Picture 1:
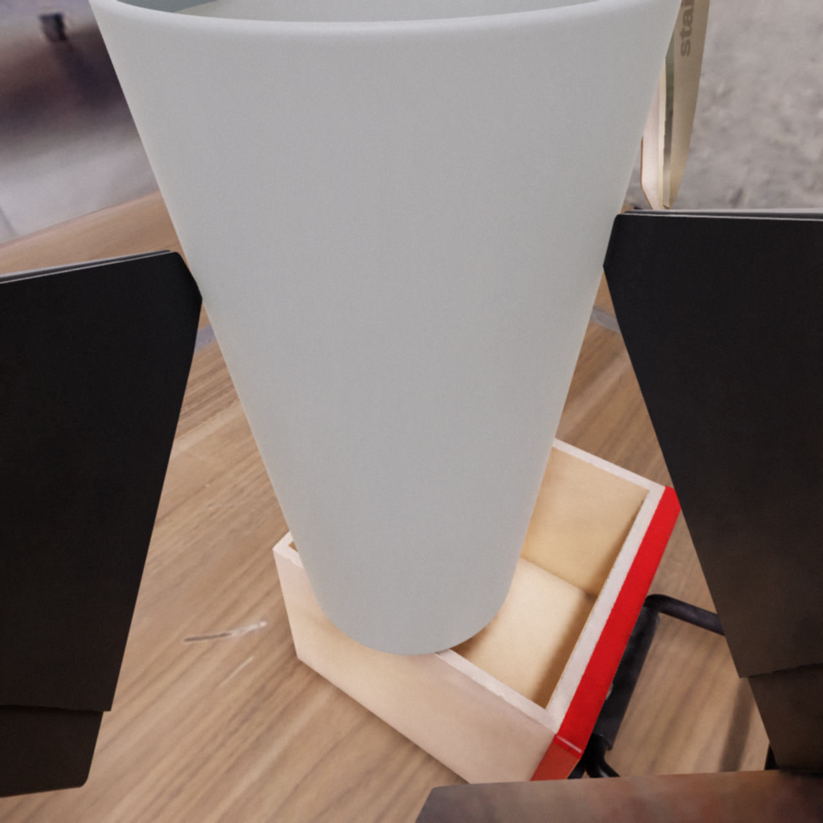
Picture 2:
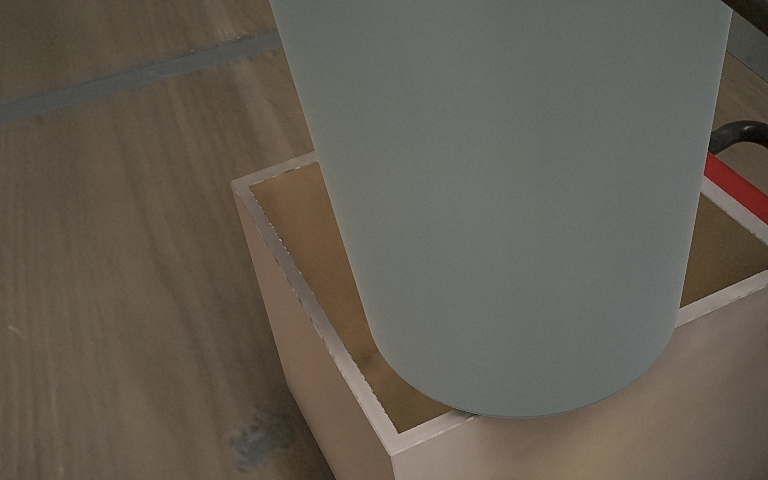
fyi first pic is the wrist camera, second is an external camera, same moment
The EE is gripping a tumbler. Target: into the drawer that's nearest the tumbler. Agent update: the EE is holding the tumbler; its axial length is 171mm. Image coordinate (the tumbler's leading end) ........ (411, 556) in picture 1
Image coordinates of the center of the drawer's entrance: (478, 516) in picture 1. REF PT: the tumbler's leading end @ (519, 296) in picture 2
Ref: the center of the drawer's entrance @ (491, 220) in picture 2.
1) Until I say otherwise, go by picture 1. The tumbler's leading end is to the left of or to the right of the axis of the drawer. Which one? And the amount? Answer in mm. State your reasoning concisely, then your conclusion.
Leading end at (411, 556), drawer at (478, 516)
Gap along the axis ≈ 3.9 mm
Pushed straight in, it lands at (410, 562)
Its miss has a component of 60.9 px to the left
Scale that way ≈ 2.68 px/mm
Offset = 60.9 / 2.68 = 22.7 mm
Final answer: 22.7 mm left

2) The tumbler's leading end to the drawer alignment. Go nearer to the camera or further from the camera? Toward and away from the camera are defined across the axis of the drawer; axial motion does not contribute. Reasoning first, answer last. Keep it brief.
Picture 1: leading end at (411, 556), drawer at (478, 516)
Picture 2: leading end at (519, 296), drawer at (491, 220)
Let g be the gap along the axis, d the offset away from picture 1's camera, and s the offset to the right in picture 1
s ≈ -22.7 mm
In picture 1 it looks -18.8 mm out along the axis: 0.61 g + 0.79 d + 0.06 s = -18.8
In picture 2 it looks 5.3 mm across the axis (right is positive): -0.78 d + 0.62 s = 5.3
Solving: g = 3.6 mm, d = -24.8 mm
Final answer: further

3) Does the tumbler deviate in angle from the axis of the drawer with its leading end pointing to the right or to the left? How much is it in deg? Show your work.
Leading end at (411, 556)
50 mm back along its center line: (407, 465)
If it were straight, that would be at (417, 463)
The difference has a component of 8.9 px to the left
At about 3.34 px/mm, that's 8.9 / 3.34 = 2.7 mm
Its back end leans asin(2.7 / 50) = 3° that way, so its leading end points to the right
Final answer: 3 degrees right

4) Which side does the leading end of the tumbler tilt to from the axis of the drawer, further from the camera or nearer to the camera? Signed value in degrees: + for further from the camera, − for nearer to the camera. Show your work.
If it were straight, the tumbler would be seen about 33° from end-on
It's seen about 32° from end-on
Its back end leans 33 - 32 = 1° nearer to the camera, so its leading end points further from the camera
Final answer: 1
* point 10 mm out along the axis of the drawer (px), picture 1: (481, 500)
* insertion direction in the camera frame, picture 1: [-0.04, 0.73, 0.69]
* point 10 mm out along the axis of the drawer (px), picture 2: (489, 190)
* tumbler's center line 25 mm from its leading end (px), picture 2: (514, 218)
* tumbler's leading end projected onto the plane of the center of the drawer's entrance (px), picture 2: (519, 307)

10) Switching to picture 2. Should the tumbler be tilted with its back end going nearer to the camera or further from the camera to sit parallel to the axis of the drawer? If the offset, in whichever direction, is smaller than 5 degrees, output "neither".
neither

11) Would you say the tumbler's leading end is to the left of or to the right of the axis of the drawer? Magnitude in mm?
5.8 mm right

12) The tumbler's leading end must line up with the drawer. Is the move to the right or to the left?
left
